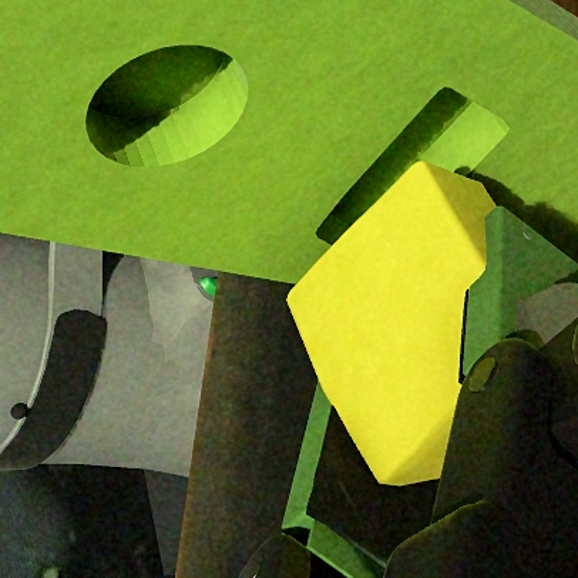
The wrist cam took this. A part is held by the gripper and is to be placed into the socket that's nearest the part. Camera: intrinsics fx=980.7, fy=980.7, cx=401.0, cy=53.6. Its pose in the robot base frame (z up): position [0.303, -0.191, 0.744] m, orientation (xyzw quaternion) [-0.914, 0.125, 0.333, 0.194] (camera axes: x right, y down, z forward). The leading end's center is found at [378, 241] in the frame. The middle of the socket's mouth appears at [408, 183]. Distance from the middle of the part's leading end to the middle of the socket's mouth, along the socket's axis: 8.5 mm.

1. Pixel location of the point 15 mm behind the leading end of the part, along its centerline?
[420, 316]
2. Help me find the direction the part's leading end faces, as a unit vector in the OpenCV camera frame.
[-0.45, -0.68, 0.58]
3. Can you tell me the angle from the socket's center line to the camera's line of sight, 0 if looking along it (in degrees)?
56.4°
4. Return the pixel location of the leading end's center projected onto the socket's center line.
[430, 219]
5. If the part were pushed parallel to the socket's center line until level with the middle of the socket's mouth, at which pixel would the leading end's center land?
[357, 203]
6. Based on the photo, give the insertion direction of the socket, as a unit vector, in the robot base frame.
[-0.45, 0.89, 0.00]
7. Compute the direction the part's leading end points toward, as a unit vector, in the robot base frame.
[-0.42, 0.91, 0.08]
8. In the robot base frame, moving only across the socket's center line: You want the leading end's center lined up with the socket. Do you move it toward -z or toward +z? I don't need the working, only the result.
-z
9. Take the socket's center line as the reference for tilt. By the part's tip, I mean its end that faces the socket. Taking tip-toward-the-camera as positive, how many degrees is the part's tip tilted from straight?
5.0 degrees
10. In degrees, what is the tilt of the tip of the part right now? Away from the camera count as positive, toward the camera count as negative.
-5.0°
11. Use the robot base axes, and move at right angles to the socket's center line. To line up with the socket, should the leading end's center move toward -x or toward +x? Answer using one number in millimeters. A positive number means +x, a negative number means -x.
6
